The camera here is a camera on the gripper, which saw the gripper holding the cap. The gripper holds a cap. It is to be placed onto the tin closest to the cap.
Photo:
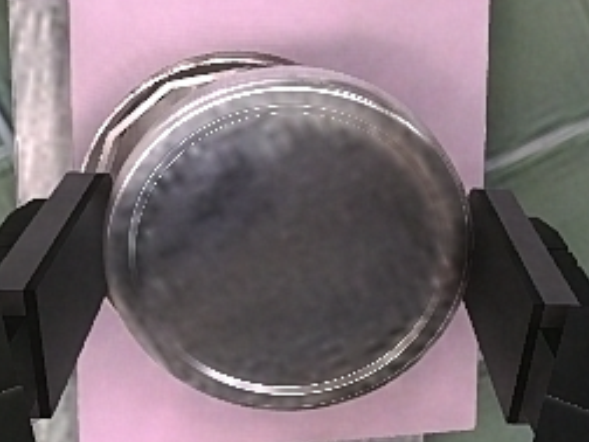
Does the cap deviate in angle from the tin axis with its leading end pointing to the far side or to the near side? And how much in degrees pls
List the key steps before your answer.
If it were straight, the cap would be seen about 17° from end-on
It's seen about 26° from end-on
Its tail end leans 26 - 17 = 9° to the far side, so its leading end points to the near side
So: near side, 9°

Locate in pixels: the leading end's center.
(291, 237)

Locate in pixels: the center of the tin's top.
(236, 217)

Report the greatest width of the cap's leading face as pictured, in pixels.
351 px

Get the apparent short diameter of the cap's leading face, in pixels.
317 px

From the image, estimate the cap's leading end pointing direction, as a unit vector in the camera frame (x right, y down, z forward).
[-0.06, -0.30, 0.95]

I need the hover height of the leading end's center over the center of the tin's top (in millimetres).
8.5 mm

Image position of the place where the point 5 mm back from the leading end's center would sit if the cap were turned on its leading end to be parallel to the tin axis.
(291, 245)

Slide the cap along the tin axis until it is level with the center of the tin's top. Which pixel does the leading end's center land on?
(292, 224)

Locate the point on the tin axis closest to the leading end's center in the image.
(232, 228)
